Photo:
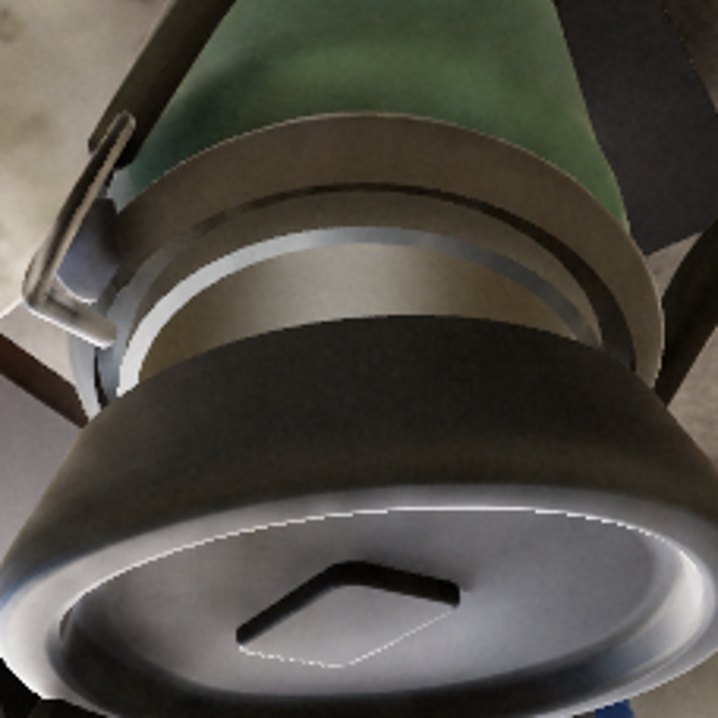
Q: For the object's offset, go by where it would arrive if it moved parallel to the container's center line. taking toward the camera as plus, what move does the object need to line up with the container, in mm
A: -7.0 mm

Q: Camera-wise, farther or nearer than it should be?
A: Nearer

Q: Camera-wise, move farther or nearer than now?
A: Farther

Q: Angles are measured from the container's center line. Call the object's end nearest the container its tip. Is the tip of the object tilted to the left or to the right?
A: The tip is tilted to the left.

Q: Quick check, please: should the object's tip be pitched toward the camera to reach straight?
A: No

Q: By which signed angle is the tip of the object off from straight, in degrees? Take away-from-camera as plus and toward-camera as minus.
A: -7°

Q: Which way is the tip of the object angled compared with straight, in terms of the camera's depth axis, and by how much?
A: Toward the camera, 7°
